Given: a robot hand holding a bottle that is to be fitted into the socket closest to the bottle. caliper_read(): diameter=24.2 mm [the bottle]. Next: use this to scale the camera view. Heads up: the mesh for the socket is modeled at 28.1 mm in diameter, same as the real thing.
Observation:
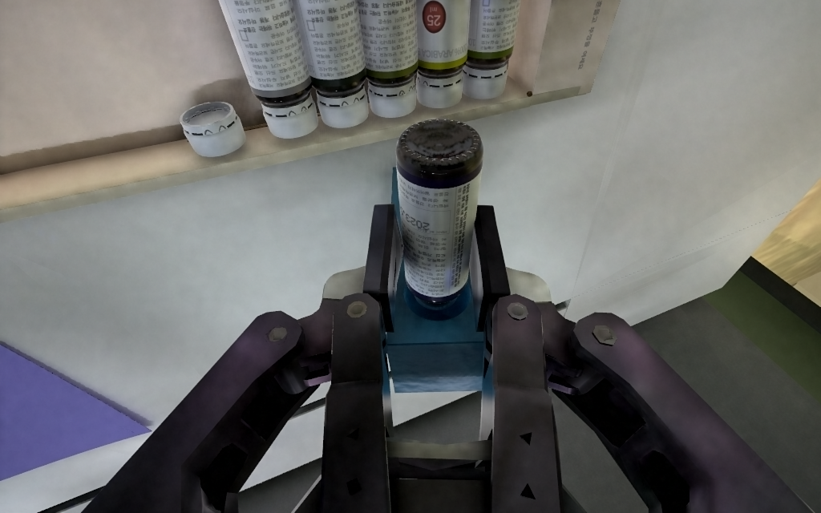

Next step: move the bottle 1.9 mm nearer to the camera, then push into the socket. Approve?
Not yet. That move goes the wrong way. Move the bottle 1.9 mm further from the camera. Then push it straight in.
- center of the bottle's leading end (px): x=436, y=291
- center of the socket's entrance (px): x=437, y=291
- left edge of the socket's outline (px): x=403, y=291
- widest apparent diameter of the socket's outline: 67 px
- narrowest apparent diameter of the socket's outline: 54 px
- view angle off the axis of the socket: 36°
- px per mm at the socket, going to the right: 2.4
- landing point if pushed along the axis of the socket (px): x=436, y=295
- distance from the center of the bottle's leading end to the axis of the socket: 2.0 mm
